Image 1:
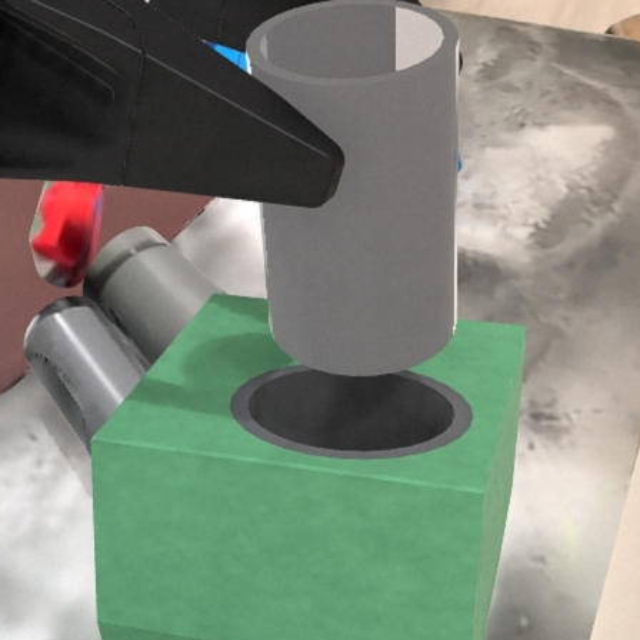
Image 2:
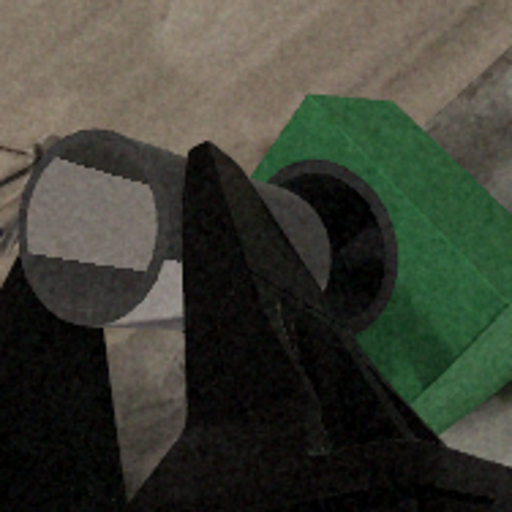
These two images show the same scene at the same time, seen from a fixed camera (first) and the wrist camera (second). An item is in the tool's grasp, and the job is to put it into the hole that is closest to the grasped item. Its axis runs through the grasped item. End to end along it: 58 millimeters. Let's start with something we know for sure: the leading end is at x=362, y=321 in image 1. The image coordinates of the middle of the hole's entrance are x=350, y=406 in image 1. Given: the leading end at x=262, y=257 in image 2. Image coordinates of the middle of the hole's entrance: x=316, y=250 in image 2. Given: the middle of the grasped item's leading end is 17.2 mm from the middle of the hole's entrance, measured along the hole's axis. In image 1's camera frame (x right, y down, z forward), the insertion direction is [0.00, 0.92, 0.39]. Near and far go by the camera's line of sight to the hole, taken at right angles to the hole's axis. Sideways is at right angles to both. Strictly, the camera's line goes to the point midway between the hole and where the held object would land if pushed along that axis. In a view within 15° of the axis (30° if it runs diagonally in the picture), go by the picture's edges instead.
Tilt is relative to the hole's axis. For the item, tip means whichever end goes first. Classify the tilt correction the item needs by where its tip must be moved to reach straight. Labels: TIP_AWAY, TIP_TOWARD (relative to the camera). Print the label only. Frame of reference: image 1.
TIP_TOWARD
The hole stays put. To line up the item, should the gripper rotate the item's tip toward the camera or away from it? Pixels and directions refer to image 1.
Rotate the tip 15.0° toward the camera.
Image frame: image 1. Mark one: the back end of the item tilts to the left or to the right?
left
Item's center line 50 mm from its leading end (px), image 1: x=353, y=82
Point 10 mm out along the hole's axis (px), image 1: x=352, y=359
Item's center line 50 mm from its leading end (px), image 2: x=116, y=231
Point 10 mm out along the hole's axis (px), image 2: x=289, y=254
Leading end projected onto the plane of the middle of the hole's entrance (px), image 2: x=310, y=250
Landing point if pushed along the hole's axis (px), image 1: x=358, y=404
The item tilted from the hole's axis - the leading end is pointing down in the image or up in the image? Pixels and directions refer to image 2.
Down
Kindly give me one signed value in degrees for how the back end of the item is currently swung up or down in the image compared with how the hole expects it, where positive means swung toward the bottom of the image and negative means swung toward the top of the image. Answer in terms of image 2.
-8.3°
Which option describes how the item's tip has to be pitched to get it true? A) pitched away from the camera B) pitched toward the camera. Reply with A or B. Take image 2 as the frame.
B
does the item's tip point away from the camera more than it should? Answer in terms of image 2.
yes
